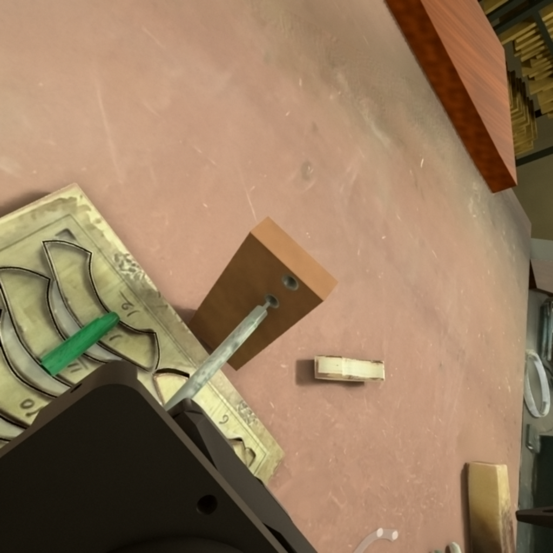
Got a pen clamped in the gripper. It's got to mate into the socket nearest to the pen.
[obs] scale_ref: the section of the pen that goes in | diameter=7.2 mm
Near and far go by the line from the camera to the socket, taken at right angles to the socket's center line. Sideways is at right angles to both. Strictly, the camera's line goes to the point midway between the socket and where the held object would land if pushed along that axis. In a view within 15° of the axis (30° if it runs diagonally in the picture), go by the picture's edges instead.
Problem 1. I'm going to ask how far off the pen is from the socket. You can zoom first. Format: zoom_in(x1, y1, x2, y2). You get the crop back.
zoom_in(210, 260, 310, 360)
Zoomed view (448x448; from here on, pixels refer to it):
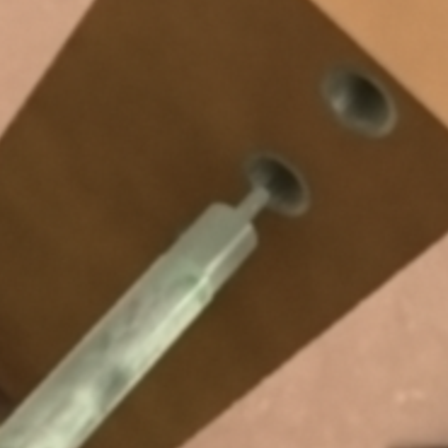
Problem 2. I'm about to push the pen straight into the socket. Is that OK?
Yes. It's lined up and straight, so guide it straight in.
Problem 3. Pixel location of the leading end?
(265, 190)
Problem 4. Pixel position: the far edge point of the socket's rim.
(262, 198)
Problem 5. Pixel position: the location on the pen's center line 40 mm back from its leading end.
(60, 414)
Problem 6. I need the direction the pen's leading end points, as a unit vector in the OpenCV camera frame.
[0.55, -0.57, 0.61]
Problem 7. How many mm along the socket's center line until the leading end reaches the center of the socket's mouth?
1.5 mm
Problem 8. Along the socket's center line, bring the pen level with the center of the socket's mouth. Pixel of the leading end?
(271, 183)
